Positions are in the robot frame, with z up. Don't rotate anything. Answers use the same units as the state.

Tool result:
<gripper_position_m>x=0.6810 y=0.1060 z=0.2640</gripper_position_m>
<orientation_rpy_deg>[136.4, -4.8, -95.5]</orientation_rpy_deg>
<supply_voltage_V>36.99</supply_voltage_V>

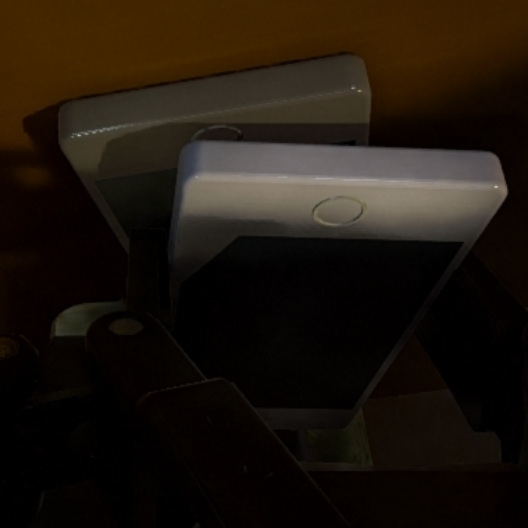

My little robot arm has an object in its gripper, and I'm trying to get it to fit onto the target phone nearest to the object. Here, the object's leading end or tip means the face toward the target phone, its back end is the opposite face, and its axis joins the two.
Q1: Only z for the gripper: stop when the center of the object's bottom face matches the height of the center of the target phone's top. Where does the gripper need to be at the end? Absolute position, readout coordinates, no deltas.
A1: x=0.6810 y=0.1060 z=0.2485

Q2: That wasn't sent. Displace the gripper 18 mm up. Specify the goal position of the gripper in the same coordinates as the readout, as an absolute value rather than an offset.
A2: x=0.6810 y=0.1060 z=0.2820
